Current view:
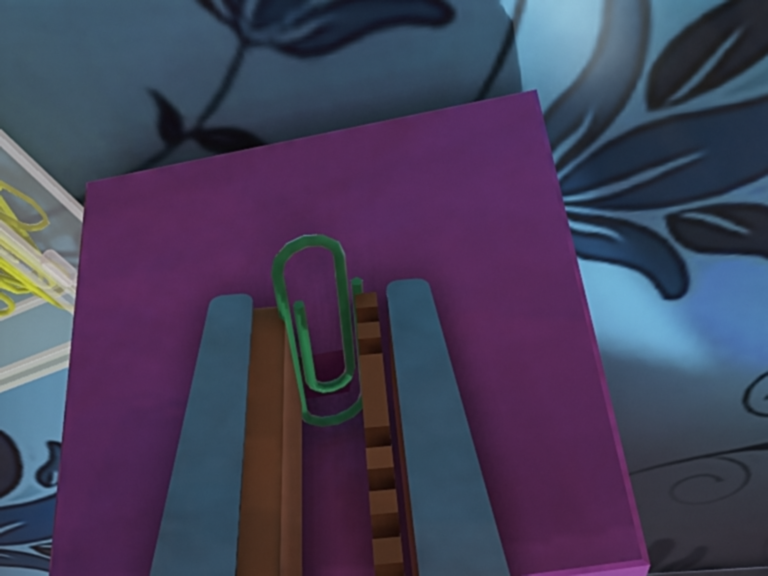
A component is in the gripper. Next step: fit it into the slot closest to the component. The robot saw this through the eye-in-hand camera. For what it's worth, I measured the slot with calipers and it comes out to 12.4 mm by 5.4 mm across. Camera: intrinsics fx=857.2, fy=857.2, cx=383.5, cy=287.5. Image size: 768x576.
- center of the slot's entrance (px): x=300, y=377
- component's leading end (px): x=336, y=422
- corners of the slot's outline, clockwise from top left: x=249, y=365, x=351, y=348, x=354, y=390, x=249, y=408
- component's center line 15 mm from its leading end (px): x=326, y=338
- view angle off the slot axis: 28 degrees
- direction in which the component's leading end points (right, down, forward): [0.03, 0.66, 0.75]
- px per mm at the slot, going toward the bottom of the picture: 8.0
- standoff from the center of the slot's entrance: 1.1 mm
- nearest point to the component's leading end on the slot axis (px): x=297, y=374
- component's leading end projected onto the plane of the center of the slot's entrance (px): x=339, y=425
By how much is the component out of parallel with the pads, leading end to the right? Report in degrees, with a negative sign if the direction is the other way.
-1
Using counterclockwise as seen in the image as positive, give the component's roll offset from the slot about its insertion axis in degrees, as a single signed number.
15
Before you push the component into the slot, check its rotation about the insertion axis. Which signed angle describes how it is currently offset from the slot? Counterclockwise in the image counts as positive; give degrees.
+15°
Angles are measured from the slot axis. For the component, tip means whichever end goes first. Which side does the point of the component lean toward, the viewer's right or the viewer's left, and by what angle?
The viewer's left, 9°
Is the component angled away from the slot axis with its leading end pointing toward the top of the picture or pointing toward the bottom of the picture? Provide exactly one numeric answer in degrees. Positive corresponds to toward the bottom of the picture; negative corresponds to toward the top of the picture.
13
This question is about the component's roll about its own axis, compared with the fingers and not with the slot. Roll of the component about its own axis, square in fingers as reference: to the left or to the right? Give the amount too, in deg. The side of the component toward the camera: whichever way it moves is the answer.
14 degrees right
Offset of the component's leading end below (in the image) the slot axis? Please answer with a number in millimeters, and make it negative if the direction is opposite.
6.1
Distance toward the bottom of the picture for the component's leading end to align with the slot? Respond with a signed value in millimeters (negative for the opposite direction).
-6.1
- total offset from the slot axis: 7.8 mm
